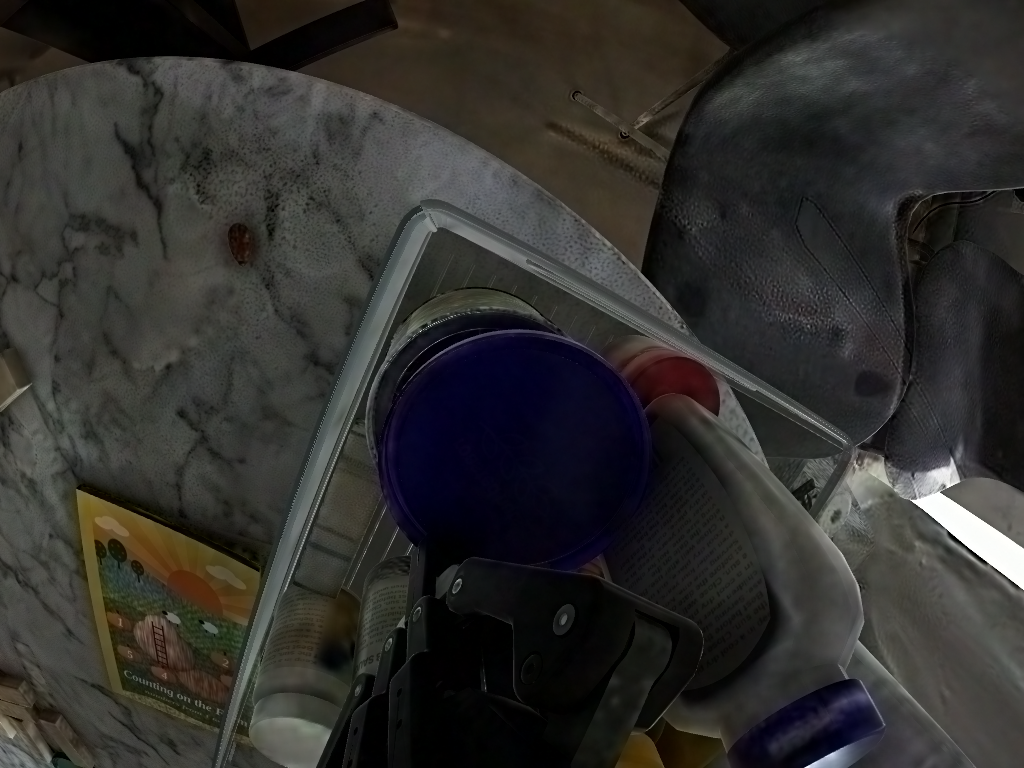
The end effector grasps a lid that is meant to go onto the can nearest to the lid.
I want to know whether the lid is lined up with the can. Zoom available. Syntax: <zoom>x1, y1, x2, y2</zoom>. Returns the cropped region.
<zoom>290, 90, 760, 560</zoom>
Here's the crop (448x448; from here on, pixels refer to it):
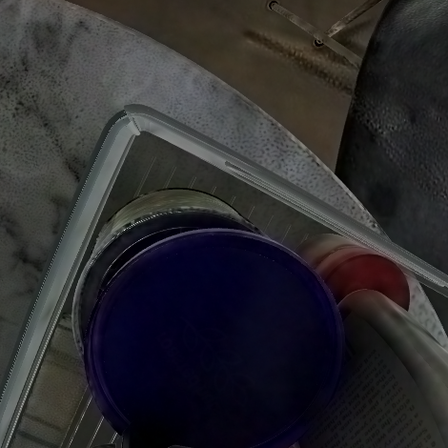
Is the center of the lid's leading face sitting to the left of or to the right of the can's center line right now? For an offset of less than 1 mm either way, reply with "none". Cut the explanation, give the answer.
right
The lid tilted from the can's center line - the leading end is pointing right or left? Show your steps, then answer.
Leading end at (214, 354)
10 mm back along its center line: (217, 366)
If it were straight, that would be at (219, 367)
The difference has a component of 1.6 px left
At about 3.12 px/mm, that's 1.6 / 3.12 = 0.5 mm
Its tail end leans asin(0.5 / 10) = 3° that way, so its leading end points right
Final answer: right
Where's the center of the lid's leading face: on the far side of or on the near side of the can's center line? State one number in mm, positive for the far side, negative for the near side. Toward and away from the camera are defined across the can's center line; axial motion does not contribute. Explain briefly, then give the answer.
Leading end at (214, 354), can at (188, 323)
Gap along the axis ≈ 18.1 mm
Pushed straight on, it lands at (207, 333)
Its miss has a component of 15.1 px to the far side
Scale that way ≈ 2.49 px/mm
Offset = 15.1 / 2.49 = 6.1 mm
Final answer: 6.1
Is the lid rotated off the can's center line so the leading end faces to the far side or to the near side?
far side
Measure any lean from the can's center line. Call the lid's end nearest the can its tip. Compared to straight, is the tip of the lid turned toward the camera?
No
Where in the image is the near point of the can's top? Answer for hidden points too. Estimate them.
(155, 210)
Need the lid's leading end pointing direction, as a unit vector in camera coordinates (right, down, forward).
[-0.07, -0.26, 0.96]
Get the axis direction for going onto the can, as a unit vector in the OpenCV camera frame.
[-0.14, -0.29, 0.95]
